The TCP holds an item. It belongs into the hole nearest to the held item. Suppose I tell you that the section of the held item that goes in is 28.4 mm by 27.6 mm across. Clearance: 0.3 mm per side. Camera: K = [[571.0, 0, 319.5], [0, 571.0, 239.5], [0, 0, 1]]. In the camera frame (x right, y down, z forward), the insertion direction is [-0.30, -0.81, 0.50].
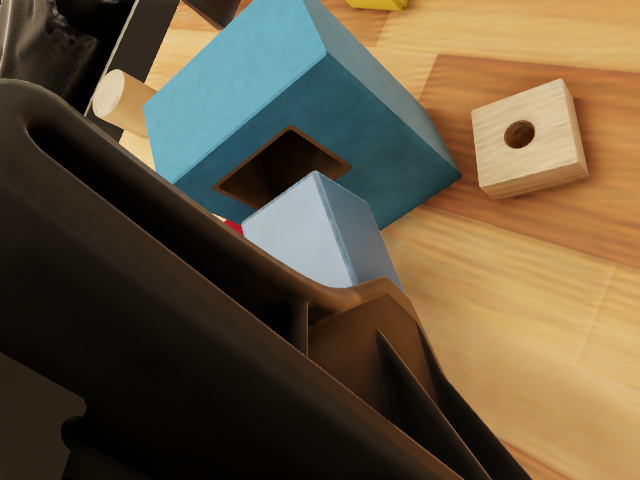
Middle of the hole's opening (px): (284, 177)
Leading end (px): (305, 210)
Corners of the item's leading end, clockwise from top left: (238, 221), (314, 166), (368, 201), (298, 247)
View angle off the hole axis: 52.9°

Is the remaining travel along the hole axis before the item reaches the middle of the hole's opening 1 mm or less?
No
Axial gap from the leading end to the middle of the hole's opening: 12.5 mm
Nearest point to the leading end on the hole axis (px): (296, 210)
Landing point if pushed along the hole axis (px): (293, 178)

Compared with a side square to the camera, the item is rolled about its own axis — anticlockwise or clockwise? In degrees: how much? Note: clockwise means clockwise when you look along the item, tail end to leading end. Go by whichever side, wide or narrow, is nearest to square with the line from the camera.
27.6° anticlockwise

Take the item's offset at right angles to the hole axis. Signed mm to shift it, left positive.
2.4 mm

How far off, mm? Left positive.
-2.4 mm

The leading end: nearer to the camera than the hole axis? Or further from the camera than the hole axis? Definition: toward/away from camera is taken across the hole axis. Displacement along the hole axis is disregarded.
Further

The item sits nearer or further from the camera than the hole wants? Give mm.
Further, 2.0 mm.
